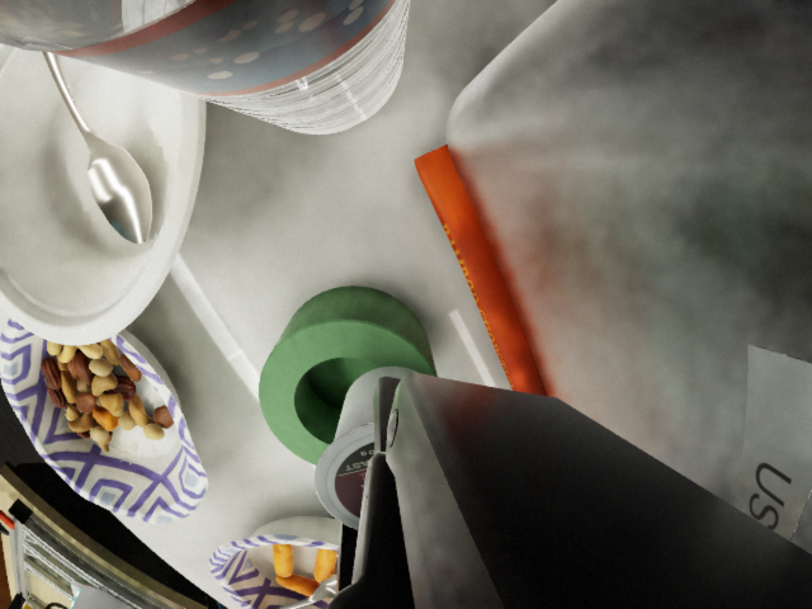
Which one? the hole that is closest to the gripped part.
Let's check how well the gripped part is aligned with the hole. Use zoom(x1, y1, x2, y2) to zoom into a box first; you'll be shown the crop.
zoom(170, 240, 500, 570)
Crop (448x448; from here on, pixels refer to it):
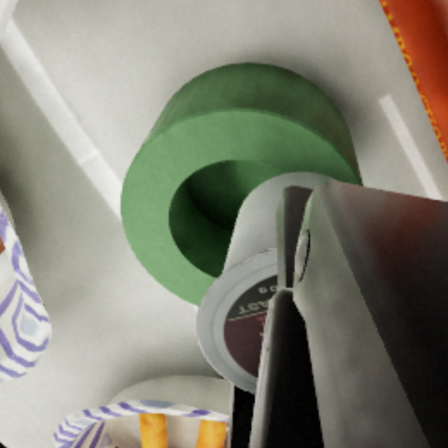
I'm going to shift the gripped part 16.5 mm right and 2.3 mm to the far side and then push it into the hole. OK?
No. That move goes the wrong way. Swing the gripped part's tail end 2° left, pivoting on its leading end. Shift the gripped part 16.5 mm left and 2.3 mm to the far side. Then push it straight in.
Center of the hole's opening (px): (242, 226)
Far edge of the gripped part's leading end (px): (295, 273)
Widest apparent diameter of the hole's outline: 150 px
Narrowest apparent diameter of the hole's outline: 123 px
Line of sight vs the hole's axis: 34°
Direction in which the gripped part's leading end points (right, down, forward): [-0.09, -0.33, 0.94]
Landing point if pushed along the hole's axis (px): (300, 223)
